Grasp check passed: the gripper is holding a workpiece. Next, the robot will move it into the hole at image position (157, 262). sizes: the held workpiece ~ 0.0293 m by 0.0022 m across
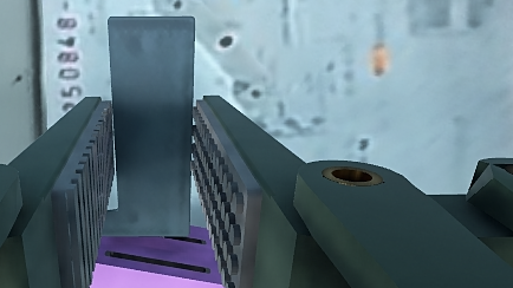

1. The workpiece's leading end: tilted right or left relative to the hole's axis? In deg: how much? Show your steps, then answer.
Leading end at (144, 236)
50 mm back along its center line: (148, 75)
If it were straight, that would be at (174, 78)
The difference has a component of 25.5 px left
At about 3.65 px/mm, that's 25.5 / 3.65 = 7.0 mm
Its back end leans asin(7.0 / 50) = 8° that way, so its leading end points right
Final answer: 8° right

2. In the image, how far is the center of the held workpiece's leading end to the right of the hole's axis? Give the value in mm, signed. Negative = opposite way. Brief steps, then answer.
Leading end at (144, 236), hole at (157, 262)
Gap along the axis ≈ 4.1 mm
Pushed straight in, it lands at (142, 247)
Its miss has a component of 18.0 px left
Scale that way ≈ 3.16 px/mm
Offset = 18.0 / 3.16 = 5.7 mm
Final answer: -5.7

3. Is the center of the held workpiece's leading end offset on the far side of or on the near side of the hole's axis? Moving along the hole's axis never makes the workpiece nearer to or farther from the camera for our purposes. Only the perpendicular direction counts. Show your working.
Leading end at (144, 236), hole at (157, 262)
Gap along the axis ≈ 4.1 mm
Pushed straight in, it lands at (142, 247)
Its miss has a component of 11.3 px to the far side
Scale that way ≈ 1.64 px/mm
Offset = 11.3 / 1.64 = 6.9 mm
Final answer: Far side

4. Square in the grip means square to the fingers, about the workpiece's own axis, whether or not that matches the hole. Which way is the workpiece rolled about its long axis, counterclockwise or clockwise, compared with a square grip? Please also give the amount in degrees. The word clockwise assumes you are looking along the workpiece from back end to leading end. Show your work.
Across its leading end, its midline runs from (100, 235) to (188, 237)
Square in the fingers, that would run from (100, 235) to (188, 237)
So it's rolled about 0°
Final answer: 0°
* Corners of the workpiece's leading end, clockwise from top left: (100, 234), (188, 235), (188, 239), (100, 237)
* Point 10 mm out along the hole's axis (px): (163, 234)
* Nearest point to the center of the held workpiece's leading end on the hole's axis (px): (160, 250)
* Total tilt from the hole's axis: 8°
